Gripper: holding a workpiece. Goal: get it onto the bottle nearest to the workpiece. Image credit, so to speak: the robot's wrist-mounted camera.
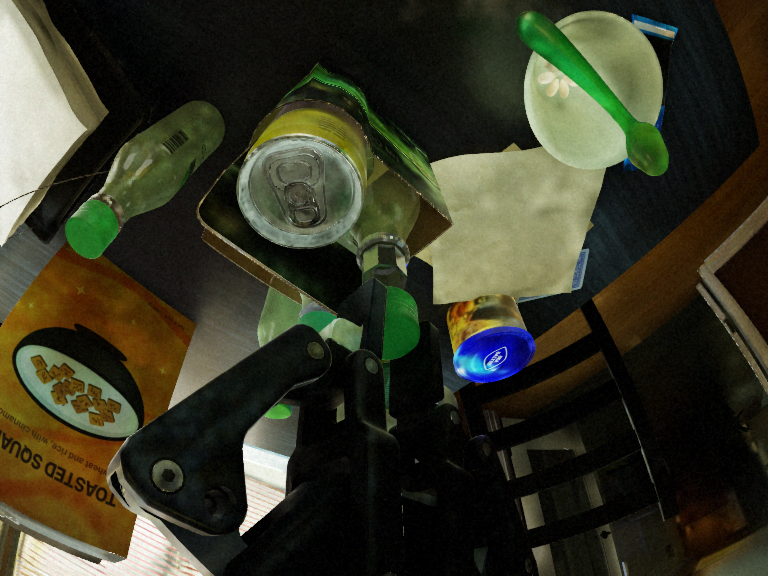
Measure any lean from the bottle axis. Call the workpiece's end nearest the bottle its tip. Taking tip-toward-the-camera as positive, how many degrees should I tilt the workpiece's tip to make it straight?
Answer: 8 degrees

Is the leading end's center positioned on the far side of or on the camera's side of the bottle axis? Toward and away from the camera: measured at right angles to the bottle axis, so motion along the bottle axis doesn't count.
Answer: far side

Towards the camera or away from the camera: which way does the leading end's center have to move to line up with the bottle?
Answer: towards
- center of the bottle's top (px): (384, 281)
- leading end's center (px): (385, 309)
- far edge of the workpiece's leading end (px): (387, 331)
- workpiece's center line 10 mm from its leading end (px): (386, 324)
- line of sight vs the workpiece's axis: 38 deg
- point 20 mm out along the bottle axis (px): (386, 314)
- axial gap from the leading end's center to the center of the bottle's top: 1.35 cm
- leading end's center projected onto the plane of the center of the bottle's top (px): (384, 287)
